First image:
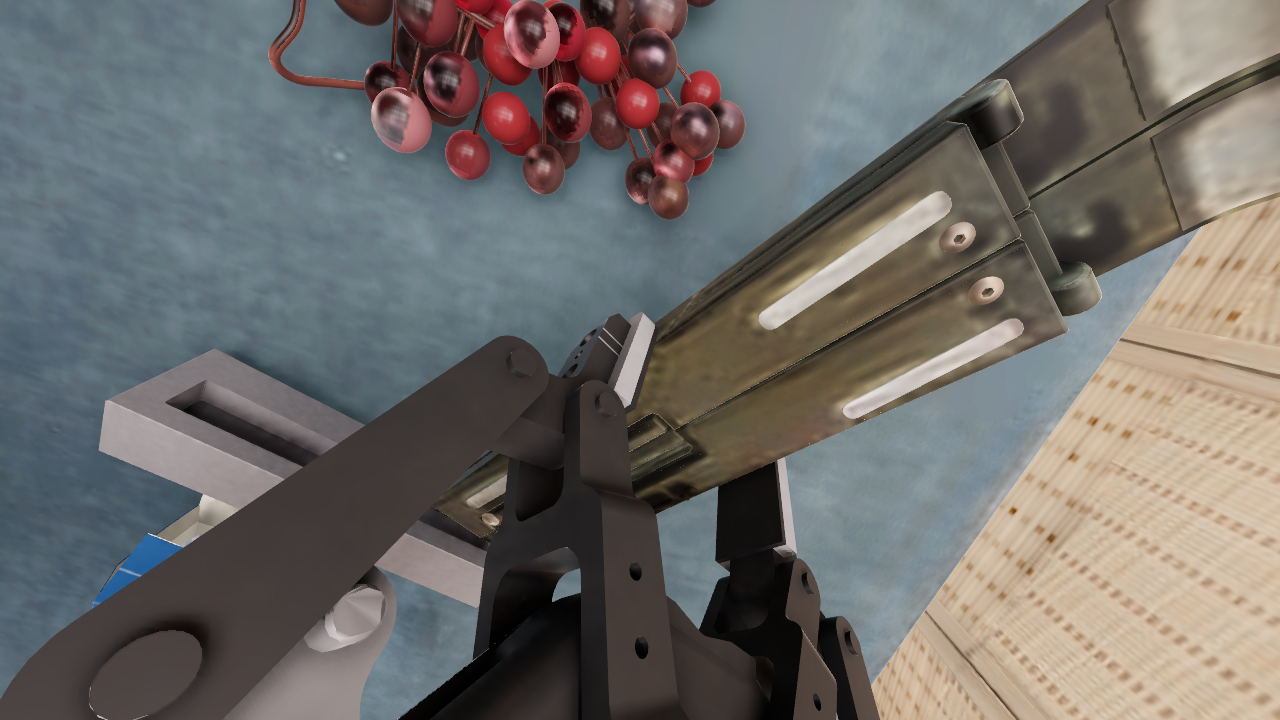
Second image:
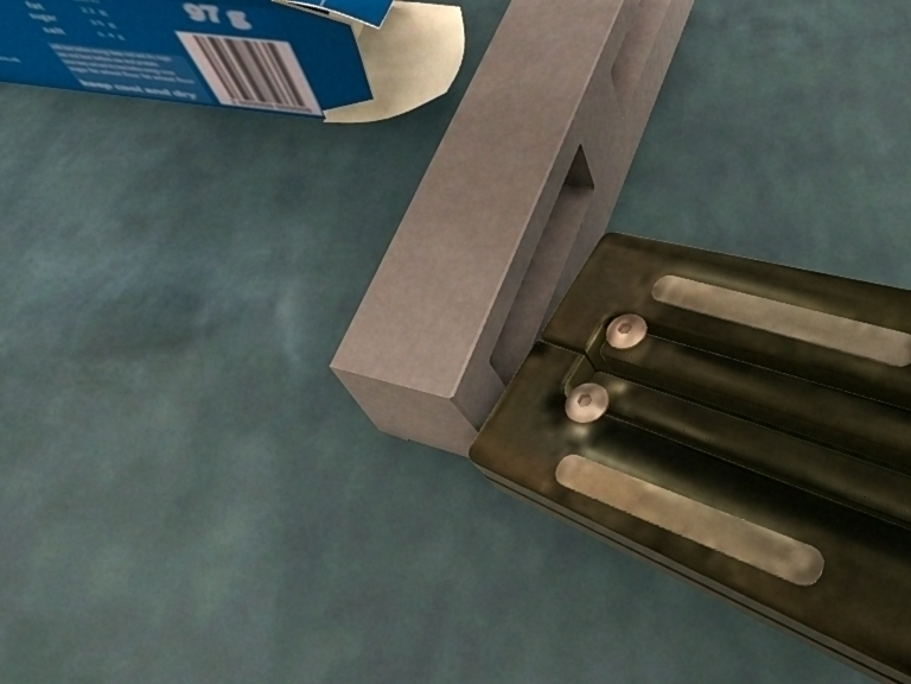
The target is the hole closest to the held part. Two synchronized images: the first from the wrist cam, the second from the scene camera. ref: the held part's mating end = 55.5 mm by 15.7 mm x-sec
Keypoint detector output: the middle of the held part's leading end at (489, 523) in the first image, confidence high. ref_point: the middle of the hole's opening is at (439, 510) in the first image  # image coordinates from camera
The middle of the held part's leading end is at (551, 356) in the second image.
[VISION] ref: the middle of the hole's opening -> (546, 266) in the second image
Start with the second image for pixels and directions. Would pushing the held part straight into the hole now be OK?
No. Swing the held part's back end 4.5° up in the image and 12.6° away from the camera, pivoting on its leading end. Roll it 2.2° counterclockwise, as seen from its back end. Shift the held part 0.0185 m up in the image and 0.0115 m away from the camera. Then slide it straight in.
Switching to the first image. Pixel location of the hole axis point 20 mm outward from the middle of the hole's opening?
(457, 485)
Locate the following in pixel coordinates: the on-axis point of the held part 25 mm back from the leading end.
(520, 505)
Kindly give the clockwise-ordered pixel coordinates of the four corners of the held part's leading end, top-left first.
(448, 475), (541, 540), (528, 570), (428, 504)
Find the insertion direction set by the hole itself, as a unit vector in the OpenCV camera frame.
[-0.61, 0.69, 0.39]
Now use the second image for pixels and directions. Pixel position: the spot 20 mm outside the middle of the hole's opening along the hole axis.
(634, 281)
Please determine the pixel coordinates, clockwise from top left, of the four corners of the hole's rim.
(580, 141), (595, 188), (511, 395), (488, 361)
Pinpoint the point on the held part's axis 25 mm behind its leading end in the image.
(660, 394)
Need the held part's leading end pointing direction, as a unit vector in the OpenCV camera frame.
[-0.72, -0.26, 0.65]
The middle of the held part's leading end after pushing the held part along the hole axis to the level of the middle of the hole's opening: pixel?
(508, 347)
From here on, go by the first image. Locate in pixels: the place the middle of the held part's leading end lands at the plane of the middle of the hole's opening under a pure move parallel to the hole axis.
(479, 534)
